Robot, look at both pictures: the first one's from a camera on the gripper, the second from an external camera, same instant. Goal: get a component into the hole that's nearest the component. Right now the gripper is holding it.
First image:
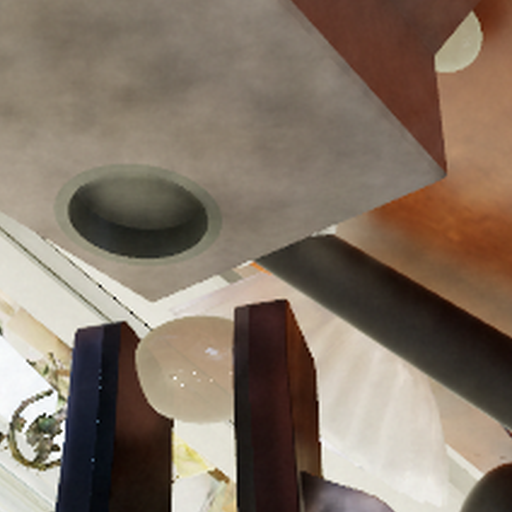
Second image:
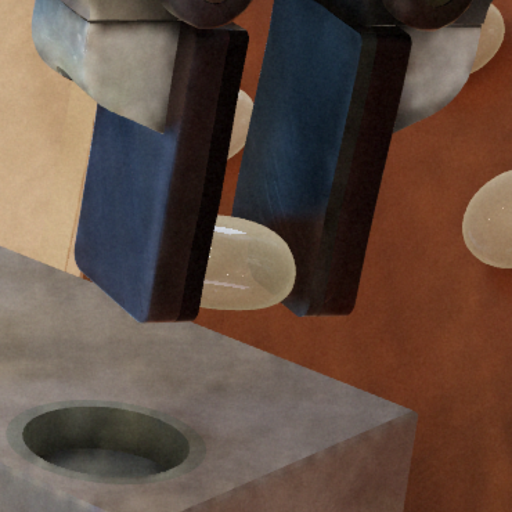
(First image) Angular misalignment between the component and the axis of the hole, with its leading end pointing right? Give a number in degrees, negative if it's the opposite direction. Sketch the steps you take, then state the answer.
Leading end at [203, 346]
10 mm back along its center line: [200, 406]
If it were straight, that would be at [199, 410]
The difference has a component of 0.5 px right
At about 7.34 px/mm, that's 0.5 / 7.34 = 0.1 mm
Its rear end leans asin(0.1 / 10) = 1° that way, so its leading end points left
Final answer: -1
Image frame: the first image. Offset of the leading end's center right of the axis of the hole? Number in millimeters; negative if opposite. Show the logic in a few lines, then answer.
Leading end at [203, 346], hole at [138, 219]
Gap along the axis ≈ 20.8 mm
Pushed straight in, it lands at [212, 228]
Its miss has a component of 74.3 px right
Scale that way ≈ 6.49 px/mm
Offset = 74.3 / 6.49 = 11.4 mm
Final answer: 11.4
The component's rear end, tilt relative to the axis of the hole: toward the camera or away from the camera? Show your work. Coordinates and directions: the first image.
If it were straight, the component would be seen about 62° from end-on
It's seen about 54° from end-on
Its rear end leans 62 - 54 = 8° toward the camera, so its leading end points away from the camera
Final answer: Toward
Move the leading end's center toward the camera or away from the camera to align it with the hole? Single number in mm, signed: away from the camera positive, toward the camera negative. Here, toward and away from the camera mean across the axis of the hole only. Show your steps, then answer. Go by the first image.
The first image: leading end at [203, 346], hole at [138, 219]
The second image: leading end at [214, 297], hole at [106, 440]
Let g be the gap along the axis, d the offset away from the first image's camera, and s the offset to the right in the first image
s ≈ 11.4 mm
In the first image it looks 16.6 mm out along the axis: 0.8 g + 0.59 d - 0.03 s = 16.6
In the second image it looks 19.3 mm out along the axis: 0.91 g - 0.41 d + 0.04 s = 19.3
Solving: g = 20.9 mm, d = 0.4 mm
Final answer: -0.4
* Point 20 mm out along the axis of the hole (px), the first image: [123, 332]
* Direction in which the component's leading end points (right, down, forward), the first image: [0.01, -0.79, 0.61]
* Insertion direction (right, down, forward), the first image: [0.04, -0.86, 0.51]
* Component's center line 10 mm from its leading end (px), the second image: [223, 220]
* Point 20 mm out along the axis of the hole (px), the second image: [122, 295]
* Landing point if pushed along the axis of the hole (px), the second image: [195, 448]
